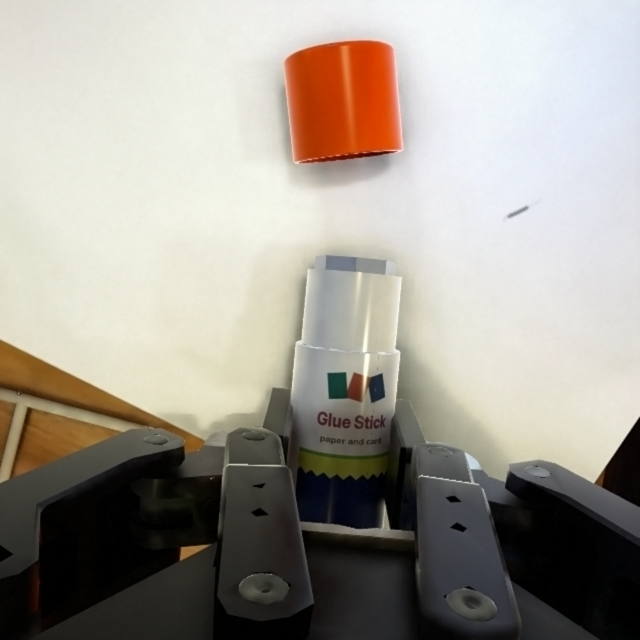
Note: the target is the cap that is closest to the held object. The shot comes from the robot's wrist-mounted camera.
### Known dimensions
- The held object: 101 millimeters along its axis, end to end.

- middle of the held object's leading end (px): (355, 259)
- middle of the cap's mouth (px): (348, 157)
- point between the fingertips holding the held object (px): (337, 426)
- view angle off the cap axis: 87°
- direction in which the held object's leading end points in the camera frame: [0.09, -0.99, -0.05]
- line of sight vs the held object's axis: 87°
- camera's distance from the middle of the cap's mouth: 16.1 cm
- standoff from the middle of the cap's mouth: 25.9 mm
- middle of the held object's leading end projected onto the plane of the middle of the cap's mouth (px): (346, 156)
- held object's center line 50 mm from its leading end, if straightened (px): (373, 438)

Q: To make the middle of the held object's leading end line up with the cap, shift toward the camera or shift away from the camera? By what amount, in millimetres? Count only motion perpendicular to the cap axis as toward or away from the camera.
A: Unclear from this view: somewhere between 11.0 mm toward and 12.0 mm away. A closer look or another angle would help.

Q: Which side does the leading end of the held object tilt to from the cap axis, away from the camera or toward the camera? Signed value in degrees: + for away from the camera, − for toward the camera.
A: 10

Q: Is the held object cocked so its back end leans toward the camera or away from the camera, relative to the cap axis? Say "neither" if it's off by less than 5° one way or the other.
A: toward
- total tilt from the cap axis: 14°
